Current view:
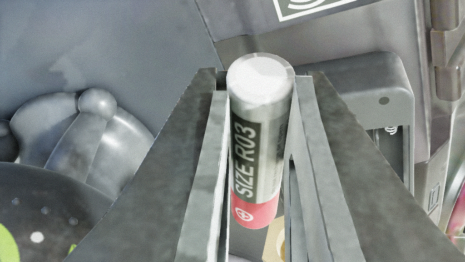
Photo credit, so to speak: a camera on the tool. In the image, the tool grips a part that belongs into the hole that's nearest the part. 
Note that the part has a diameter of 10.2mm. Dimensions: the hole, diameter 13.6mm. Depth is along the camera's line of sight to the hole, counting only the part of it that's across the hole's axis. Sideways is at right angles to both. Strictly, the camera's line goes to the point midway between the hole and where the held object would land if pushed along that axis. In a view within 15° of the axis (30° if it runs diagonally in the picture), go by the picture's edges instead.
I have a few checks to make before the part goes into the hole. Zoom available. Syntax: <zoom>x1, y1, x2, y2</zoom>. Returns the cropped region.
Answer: <zoom>150, 32, 380, 262</zoom>
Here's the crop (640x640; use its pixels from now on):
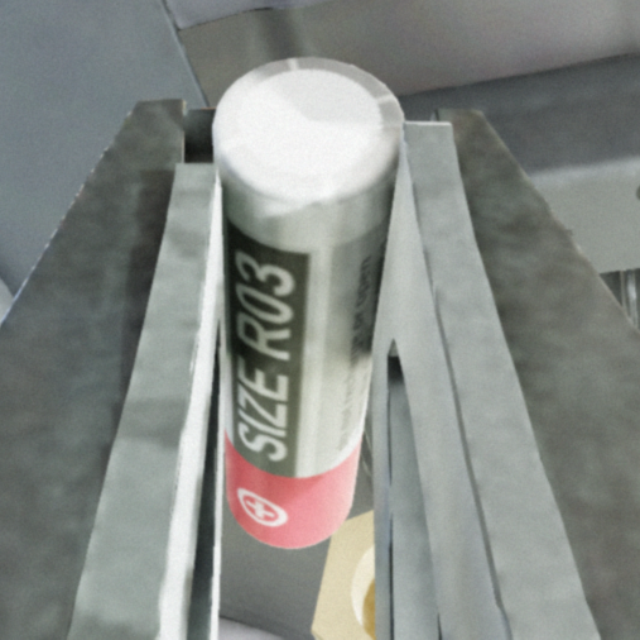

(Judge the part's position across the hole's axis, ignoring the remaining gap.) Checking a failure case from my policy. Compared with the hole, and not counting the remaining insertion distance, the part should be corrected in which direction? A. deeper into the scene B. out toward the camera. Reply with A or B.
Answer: A

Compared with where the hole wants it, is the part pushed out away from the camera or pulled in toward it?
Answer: Pulled in

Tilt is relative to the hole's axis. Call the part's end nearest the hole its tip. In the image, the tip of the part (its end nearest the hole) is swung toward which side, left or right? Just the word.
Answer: left

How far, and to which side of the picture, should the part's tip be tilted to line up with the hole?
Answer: 14° to the right
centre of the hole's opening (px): (416, 589)
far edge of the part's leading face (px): (266, 448)
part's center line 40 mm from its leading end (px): (306, 176)
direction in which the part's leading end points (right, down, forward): [0.02, 0.59, 0.81]
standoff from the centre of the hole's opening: 33.4 mm
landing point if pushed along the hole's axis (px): (367, 634)
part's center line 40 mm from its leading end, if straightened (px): (117, 200)
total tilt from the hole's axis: 15°
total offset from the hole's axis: 6.9 mm
